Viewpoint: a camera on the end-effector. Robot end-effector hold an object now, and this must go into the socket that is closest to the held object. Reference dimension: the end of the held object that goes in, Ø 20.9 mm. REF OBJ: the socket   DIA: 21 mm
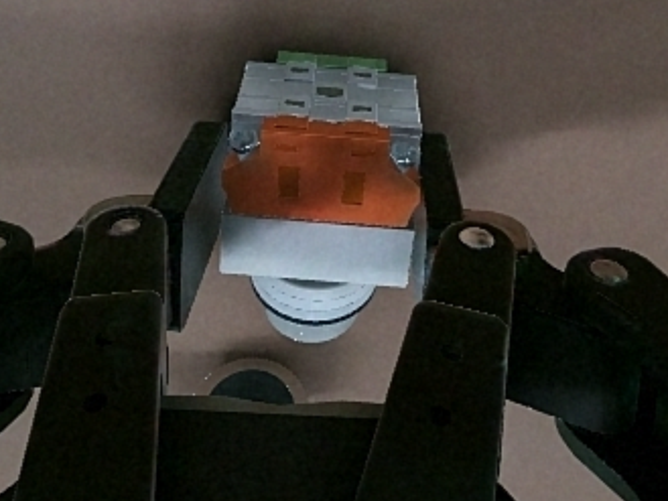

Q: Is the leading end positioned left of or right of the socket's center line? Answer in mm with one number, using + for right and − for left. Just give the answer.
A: 12.9

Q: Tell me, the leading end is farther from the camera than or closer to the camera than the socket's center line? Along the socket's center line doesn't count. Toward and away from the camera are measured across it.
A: Farther

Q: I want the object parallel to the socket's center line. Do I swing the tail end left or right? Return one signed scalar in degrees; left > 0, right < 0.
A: 1
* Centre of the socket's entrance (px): (249, 411)
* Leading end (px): (311, 302)
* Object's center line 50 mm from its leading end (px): (327, 113)
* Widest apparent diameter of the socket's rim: 94 px
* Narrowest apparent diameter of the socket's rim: 86 px
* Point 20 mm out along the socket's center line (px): (251, 350)
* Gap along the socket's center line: 32.4 mm
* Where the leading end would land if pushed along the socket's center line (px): (304, 403)
